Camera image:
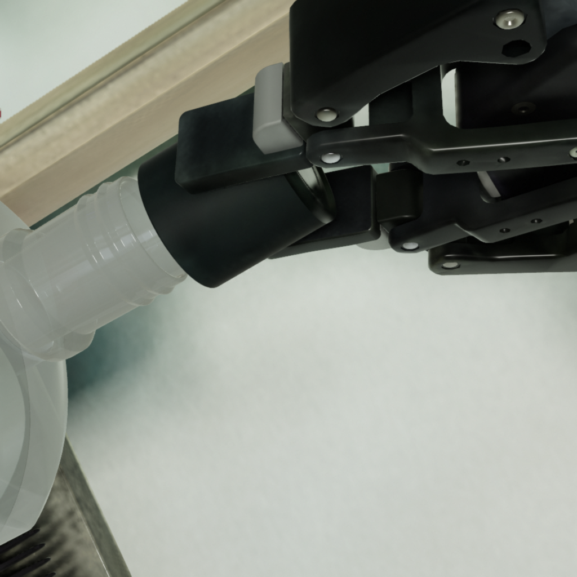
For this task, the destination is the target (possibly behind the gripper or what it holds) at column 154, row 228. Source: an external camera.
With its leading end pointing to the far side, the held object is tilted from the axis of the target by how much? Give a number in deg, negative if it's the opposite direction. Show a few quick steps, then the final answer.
Leading end at (180, 225)
20 mm back along its center line: (238, 191)
If it were straight, that would be at (238, 191)
The difference has a component of 0.2 px to the near side
At about 0.87 px/mm, that's 0.2 / 0.87 = 0.2 mm
Its rear end leans asin(0.2 / 20) = 1° that way, so its leading end points to the far side
Answer: +1
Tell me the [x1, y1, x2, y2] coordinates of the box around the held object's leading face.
[136, 162, 220, 288]
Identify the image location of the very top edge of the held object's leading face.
(142, 162)
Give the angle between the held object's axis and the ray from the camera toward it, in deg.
71°
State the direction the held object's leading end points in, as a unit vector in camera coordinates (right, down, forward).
[-0.85, 0.46, 0.26]
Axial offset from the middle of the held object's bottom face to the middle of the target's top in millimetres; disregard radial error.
6.3 mm
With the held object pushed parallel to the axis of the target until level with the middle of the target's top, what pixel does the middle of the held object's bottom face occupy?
(162, 236)
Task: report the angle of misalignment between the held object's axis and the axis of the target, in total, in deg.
1°
